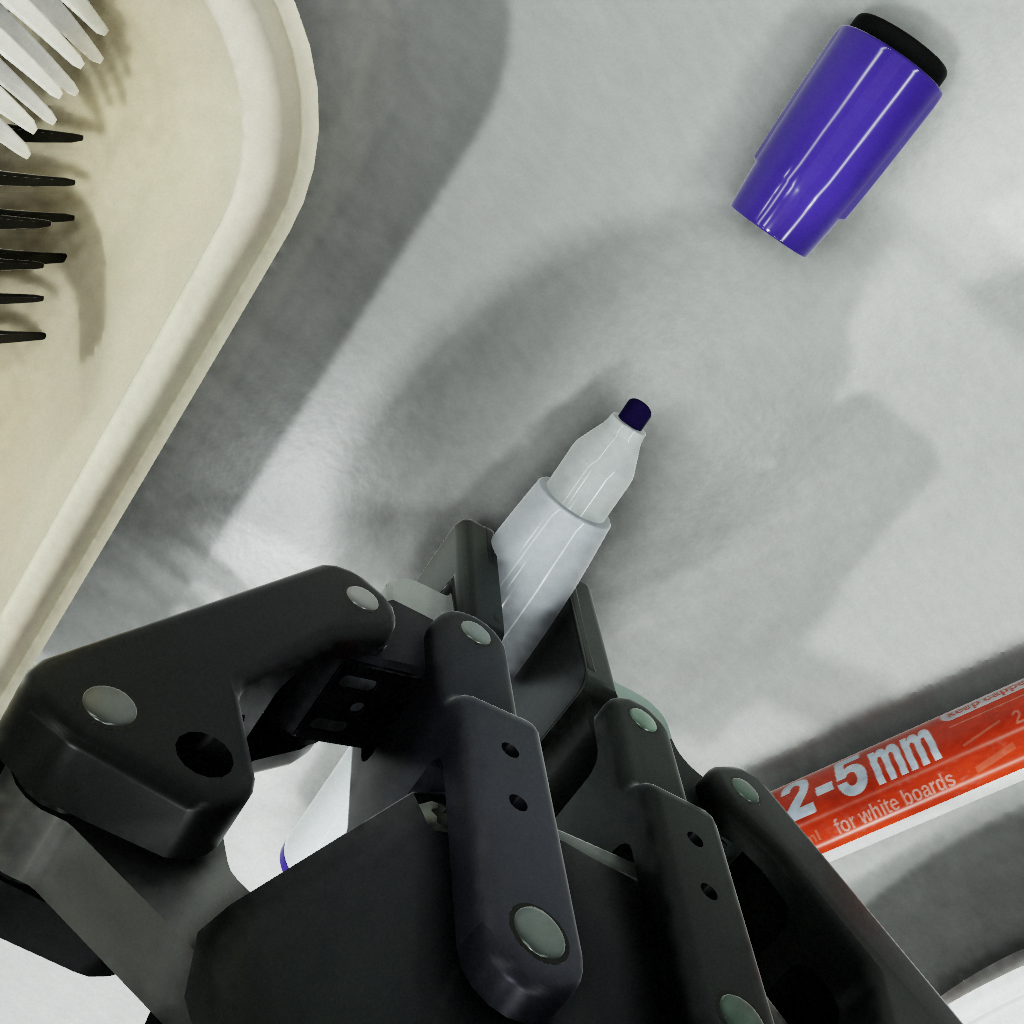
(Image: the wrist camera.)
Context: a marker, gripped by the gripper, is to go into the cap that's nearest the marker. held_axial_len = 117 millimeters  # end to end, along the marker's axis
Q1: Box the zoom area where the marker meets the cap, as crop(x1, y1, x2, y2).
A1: crop(430, 110, 970, 650)
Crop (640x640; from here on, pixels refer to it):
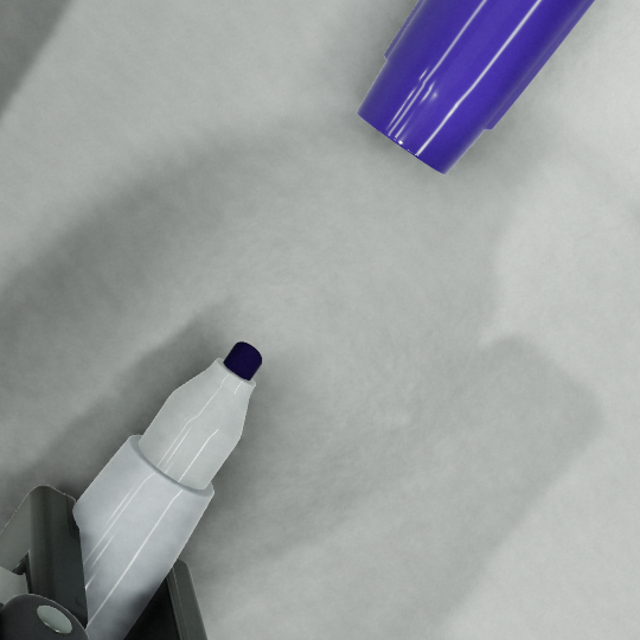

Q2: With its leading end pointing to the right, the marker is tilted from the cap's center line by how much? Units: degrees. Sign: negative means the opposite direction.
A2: -1

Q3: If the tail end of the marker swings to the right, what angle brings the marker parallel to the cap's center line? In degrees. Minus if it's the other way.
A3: -1

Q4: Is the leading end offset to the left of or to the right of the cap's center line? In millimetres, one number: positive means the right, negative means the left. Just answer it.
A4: 0

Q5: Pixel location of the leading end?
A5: (253,345)

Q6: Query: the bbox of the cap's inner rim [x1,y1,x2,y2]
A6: [362, 117, 438, 171]

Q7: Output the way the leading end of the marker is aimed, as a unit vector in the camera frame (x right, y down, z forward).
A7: [0.53, -0.79, -0.32]

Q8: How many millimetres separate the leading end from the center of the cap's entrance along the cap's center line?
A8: 33 mm

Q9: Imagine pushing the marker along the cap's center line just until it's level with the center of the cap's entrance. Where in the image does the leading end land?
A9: (399,143)

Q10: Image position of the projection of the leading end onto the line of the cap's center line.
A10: (254,345)
